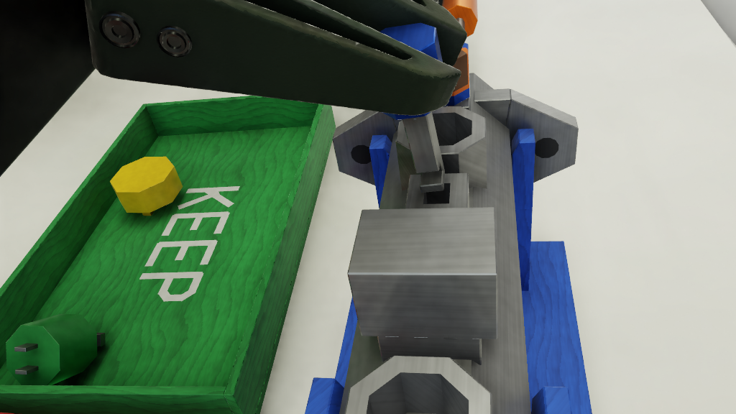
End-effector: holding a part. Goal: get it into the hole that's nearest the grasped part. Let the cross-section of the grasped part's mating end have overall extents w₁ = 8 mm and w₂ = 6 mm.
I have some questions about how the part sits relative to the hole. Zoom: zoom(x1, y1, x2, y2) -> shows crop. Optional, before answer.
zoom(350, 100, 510, 260)
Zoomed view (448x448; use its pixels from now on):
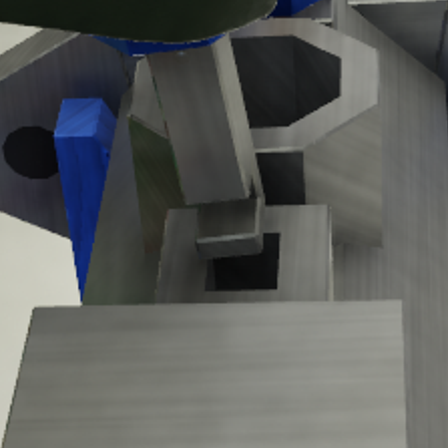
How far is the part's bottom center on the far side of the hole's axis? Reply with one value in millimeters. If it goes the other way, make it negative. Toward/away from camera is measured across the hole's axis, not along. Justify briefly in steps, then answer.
Bottom at (232, 230), hole at (243, 261)
Gap along the axis ≈ 1.3 mm
Pushed straight in, it lands at (233, 241)
Its miss has a component of 20.8 px to the far side
Scale that way ≈ 6.42 px/mm
Offset = 20.8 / 6.42 = 3.2 mm
So: 3.2
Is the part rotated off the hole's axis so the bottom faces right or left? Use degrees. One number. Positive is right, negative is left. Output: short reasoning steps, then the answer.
Bottom at (232, 230)
20 mm back along its center line: (192, 59)
If it were straight, that would be at (217, 49)
The difference has a component of 25.8 px left
At about 11.46 px/mm, that's 25.8 / 11.46 = 2.3 mm
Its upper end leans asin(2.3 / 20) = 7° that way, so its bottom points right
So: 7
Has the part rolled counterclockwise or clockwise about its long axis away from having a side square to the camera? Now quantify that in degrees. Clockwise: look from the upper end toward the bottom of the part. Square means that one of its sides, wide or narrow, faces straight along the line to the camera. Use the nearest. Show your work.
Across its bottom, its midline runs from (201, 233) to (264, 227)
Square to the camera, that would run from (202, 237) to (263, 223)
So it's rolled about 12° clockwise
So: Clockwise, 12 deg
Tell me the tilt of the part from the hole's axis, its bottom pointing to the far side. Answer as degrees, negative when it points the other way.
3
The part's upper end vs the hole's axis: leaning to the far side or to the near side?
Near side
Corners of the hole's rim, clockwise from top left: (210, 234), (280, 232), (277, 290), (204, 291)
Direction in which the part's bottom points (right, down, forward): [0.25, 0.72, 0.65]
